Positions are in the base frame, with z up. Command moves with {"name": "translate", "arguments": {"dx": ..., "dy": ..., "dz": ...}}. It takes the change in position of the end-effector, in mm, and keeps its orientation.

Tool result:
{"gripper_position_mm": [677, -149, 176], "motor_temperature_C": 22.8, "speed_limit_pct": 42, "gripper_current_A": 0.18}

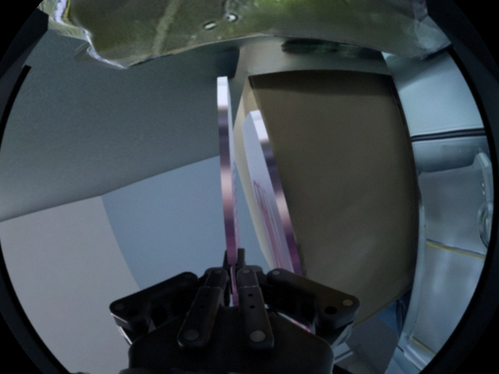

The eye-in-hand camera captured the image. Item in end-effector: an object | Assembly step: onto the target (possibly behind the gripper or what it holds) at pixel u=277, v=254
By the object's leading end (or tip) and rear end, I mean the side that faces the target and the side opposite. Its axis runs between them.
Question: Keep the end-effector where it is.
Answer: {"name": "translate", "arguments": {"dx": 0, "dy": 0, "dz": 0}}
